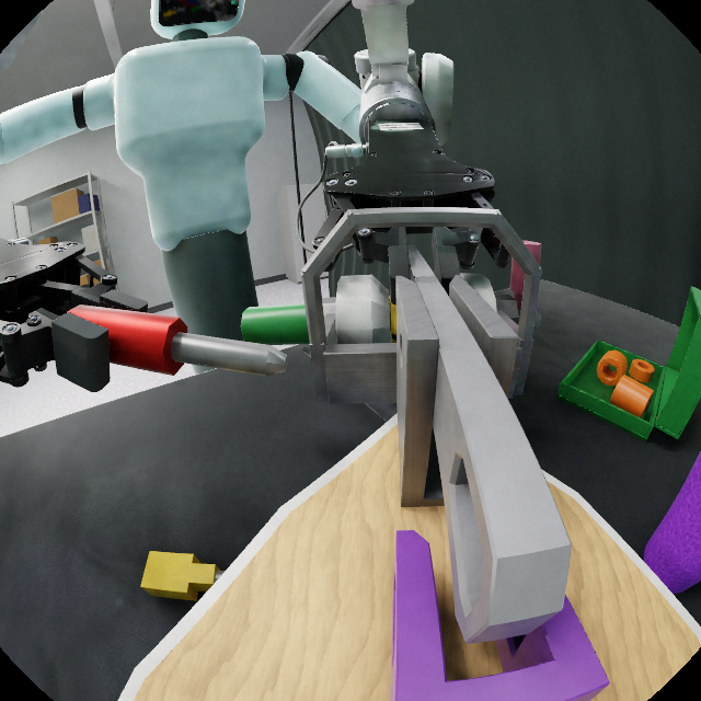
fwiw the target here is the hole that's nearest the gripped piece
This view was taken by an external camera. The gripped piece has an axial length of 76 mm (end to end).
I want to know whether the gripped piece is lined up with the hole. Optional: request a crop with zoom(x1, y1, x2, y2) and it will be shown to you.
zoom(160, 200, 450, 490)
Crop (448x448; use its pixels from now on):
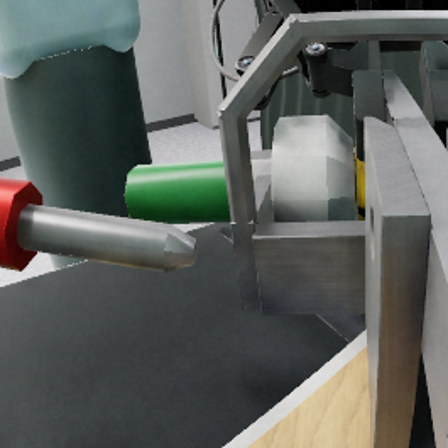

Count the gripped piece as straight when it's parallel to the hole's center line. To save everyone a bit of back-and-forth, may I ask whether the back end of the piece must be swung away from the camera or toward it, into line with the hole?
Away

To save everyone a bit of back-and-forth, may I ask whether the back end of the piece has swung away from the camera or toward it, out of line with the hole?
Toward

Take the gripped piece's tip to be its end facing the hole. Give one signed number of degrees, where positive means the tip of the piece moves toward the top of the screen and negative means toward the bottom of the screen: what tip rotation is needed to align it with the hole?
9

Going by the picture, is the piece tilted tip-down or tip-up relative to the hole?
tip-down

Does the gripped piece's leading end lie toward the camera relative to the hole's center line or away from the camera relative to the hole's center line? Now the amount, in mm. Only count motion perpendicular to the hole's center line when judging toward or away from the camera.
Can't tell exactly from this view: probably between 6.0 mm toward and 21.0 mm away. A closer look or another angle would help.

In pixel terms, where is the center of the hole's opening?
(373, 237)

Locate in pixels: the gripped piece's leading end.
(196, 252)

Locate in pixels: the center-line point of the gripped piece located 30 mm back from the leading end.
(41, 229)

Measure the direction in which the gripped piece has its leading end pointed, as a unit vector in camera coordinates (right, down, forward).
[0.99, 0.14, 0.09]

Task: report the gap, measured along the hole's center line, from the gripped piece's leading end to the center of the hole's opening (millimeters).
30.9 mm

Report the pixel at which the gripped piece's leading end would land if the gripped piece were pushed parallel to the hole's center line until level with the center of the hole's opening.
(373, 248)
